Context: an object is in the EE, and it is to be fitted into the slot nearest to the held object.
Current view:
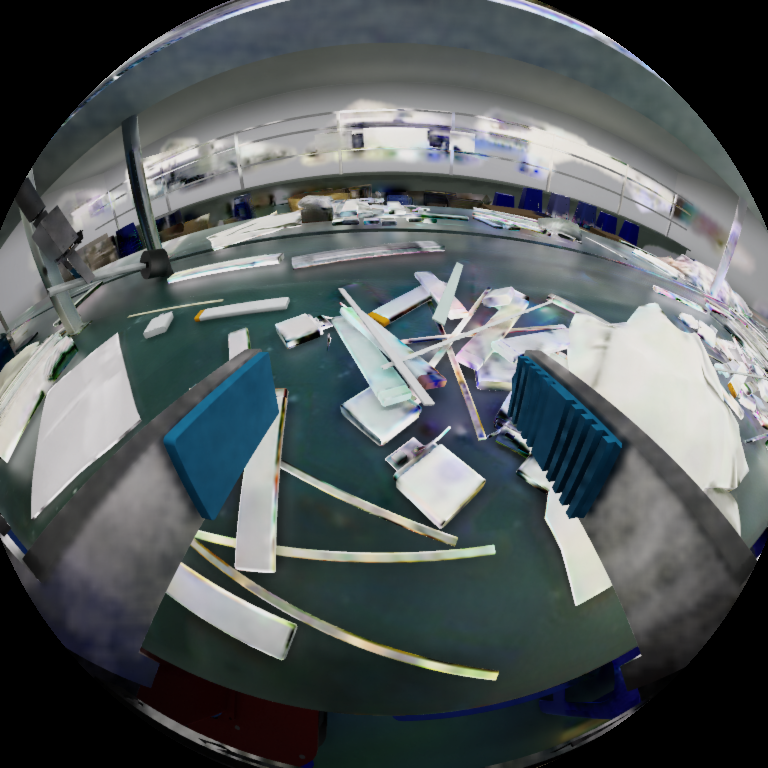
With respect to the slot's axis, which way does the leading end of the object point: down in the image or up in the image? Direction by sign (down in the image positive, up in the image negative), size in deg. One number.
-1
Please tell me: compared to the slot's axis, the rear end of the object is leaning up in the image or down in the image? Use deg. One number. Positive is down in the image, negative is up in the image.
1
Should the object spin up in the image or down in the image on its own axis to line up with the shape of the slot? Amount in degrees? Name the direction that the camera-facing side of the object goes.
Unclear from this view: probably between 15° up and 13° down. A closer look or another angle would help.
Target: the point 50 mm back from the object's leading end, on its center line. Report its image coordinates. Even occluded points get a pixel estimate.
(125, 269)
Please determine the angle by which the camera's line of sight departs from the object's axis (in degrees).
62°
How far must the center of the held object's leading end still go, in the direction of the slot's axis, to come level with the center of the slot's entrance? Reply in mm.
Can't tell exactly at this size: roughly 0 to 75 mm. A closer look would help.
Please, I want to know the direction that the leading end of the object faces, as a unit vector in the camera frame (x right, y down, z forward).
[0.26, -0.42, 0.87]
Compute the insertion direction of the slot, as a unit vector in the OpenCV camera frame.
[0.31, -0.39, 0.87]
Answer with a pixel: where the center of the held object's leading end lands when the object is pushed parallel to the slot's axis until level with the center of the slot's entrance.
(144, 265)
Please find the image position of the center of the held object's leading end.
(142, 265)
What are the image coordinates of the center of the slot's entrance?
(145, 265)
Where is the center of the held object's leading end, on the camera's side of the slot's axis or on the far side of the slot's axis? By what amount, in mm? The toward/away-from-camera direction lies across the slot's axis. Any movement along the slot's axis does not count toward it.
Can't tell exactly from this view: somewhere between 13.0 mm to the camera's side and 12.0 mm to the far side. I'd look again from closer, or from another side.
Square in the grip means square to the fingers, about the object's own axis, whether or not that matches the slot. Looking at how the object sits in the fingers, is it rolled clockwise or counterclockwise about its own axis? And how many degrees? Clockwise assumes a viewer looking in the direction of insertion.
Unclear from this view: probably between 30° clockwise and 2° clockwise. I'd look again from closer, or from another side.
